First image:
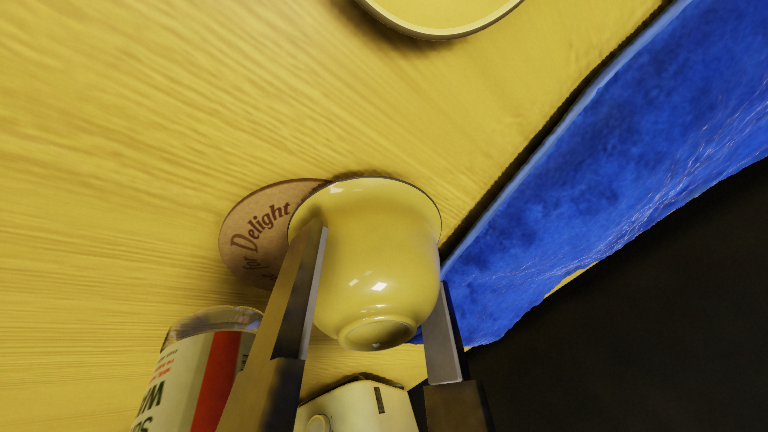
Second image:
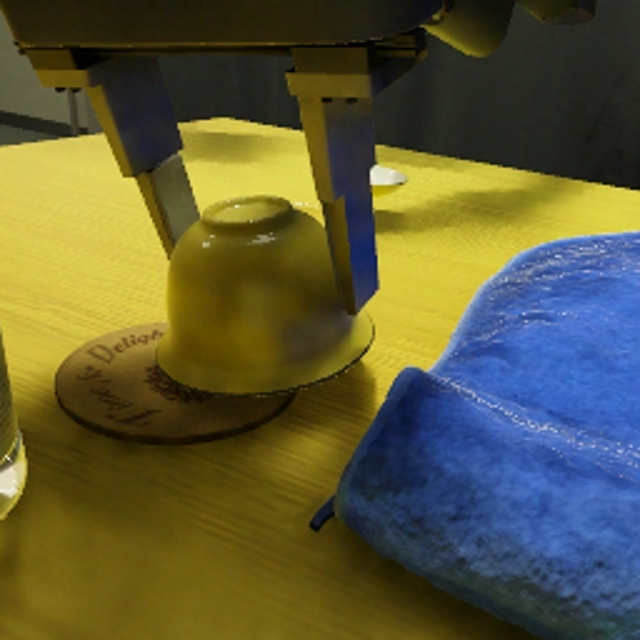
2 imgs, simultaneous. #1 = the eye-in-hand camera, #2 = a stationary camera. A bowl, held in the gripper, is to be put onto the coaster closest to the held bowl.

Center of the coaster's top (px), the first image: [310, 248]
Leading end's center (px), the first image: [367, 239]
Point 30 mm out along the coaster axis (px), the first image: [314, 289]
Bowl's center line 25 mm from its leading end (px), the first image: [371, 275]
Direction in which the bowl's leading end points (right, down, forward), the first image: [-0.14, -0.66, 0.74]
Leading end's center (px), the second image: [266, 338]
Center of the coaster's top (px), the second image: [182, 368]
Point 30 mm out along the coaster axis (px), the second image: [180, 300]
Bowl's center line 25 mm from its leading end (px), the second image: [258, 283]
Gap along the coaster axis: 9.8 mm
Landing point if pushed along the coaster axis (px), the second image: [265, 359]
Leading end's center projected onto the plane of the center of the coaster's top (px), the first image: [363, 229]
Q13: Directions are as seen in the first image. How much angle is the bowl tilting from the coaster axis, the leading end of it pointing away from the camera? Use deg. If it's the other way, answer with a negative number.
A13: -1
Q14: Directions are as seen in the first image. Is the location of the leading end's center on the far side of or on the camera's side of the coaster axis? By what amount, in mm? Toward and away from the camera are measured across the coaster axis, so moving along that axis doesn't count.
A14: 6.5 mm to the camera's side
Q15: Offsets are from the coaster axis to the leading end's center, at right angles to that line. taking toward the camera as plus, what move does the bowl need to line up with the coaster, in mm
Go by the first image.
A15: -6.5 mm
